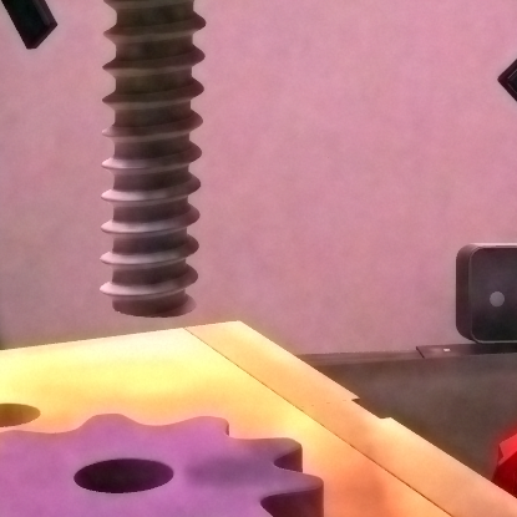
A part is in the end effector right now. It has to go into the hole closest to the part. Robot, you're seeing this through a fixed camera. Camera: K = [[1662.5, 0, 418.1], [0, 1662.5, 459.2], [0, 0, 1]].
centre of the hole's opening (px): [123, 474]
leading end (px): [153, 308]
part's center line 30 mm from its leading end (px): [158, 74]
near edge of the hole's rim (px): [124, 492]
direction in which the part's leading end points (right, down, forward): [-0.08, 0.94, 0.33]
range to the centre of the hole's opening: 23.0 cm
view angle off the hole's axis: 69 degrees
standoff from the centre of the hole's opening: 23.7 mm
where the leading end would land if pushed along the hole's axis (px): [160, 477]
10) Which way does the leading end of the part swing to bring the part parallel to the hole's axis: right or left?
right
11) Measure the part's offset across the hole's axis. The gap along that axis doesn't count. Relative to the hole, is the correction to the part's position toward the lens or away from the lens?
Away from the lens
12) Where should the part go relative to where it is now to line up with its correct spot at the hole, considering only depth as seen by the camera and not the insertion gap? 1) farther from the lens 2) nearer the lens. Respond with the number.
1
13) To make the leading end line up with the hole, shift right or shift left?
left
